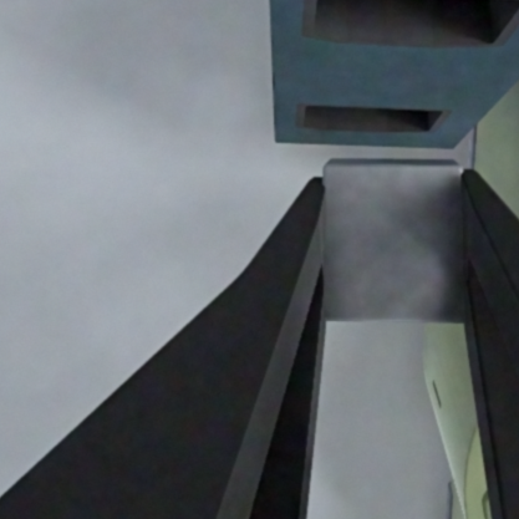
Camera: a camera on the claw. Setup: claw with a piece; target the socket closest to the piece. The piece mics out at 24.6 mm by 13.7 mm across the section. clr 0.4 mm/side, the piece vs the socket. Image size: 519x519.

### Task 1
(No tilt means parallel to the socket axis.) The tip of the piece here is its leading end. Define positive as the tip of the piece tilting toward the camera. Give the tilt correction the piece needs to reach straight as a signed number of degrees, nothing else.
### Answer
-19
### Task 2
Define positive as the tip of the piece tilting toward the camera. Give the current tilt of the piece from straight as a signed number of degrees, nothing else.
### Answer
19
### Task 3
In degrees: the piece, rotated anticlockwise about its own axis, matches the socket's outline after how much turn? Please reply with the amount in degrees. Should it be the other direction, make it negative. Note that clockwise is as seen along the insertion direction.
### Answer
-9
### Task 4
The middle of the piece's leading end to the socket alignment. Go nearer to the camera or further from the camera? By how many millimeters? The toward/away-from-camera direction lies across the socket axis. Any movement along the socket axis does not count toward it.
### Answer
Further, 0.6 mm
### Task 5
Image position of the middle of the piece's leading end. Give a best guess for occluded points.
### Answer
(392, 161)
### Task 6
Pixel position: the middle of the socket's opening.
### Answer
(370, 120)
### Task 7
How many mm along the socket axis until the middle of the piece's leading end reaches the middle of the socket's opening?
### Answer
8.0 mm
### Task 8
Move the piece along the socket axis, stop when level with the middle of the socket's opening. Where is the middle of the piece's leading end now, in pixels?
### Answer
(391, 119)
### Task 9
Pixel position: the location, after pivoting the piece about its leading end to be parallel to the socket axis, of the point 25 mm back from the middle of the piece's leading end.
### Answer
(396, 315)
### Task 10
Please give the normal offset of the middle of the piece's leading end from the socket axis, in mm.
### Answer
4.0 mm
